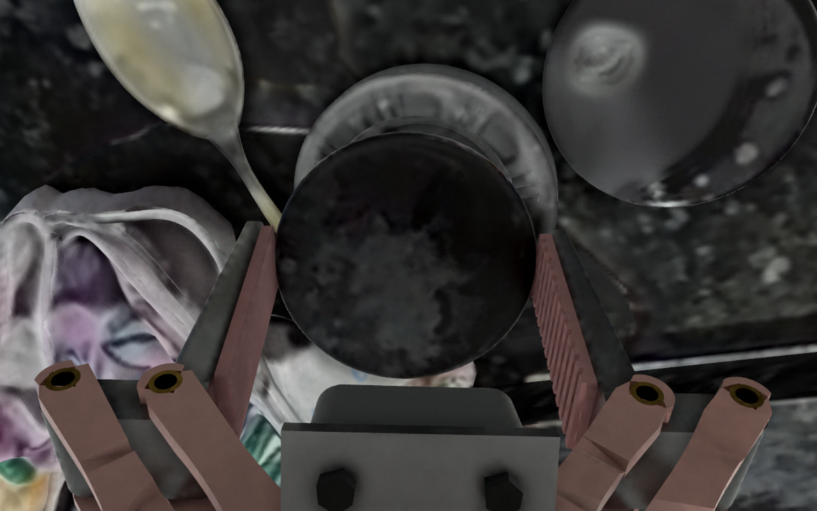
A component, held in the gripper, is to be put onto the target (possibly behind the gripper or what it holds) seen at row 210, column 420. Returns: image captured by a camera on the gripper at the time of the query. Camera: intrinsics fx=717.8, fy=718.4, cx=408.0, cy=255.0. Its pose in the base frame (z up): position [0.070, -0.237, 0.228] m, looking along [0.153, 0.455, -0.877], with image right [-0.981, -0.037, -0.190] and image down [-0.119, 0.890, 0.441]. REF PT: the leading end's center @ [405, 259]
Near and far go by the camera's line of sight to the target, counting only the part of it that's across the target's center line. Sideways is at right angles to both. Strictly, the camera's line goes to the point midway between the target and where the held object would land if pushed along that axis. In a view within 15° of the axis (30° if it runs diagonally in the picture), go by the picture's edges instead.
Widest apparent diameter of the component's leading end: 259 px
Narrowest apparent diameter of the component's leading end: 240 px
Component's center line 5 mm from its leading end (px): [405, 266]
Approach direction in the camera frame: [0.19, -0.44, 0.88]
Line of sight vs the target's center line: 25 degrees
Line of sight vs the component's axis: 21 degrees
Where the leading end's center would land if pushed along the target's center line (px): [417, 232]
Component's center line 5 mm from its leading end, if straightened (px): [402, 268]

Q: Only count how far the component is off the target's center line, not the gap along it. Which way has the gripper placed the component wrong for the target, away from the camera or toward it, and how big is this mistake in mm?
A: Away from the camera, 6.9 mm.

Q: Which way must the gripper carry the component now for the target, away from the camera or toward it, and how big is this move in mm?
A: Toward the camera, 6.9 mm.

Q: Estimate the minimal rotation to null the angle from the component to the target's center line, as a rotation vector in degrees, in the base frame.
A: [-6, 11, 0]

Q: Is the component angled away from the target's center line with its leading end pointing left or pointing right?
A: Left

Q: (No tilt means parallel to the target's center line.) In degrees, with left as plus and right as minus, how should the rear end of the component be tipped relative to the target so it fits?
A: +8°

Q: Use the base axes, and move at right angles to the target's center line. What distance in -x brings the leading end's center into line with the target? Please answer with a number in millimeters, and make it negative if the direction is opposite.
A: +0.5

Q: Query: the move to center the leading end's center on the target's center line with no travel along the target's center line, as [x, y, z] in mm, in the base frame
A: [-0.5, -7.1, 0.0]

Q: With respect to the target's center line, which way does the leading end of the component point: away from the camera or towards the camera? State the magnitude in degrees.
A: Away, 10 degrees

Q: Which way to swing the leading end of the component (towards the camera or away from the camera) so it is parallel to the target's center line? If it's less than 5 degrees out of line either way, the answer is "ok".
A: Towards

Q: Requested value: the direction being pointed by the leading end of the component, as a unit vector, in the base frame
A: [0.19, 0.11, -0.98]
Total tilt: 13 degrees
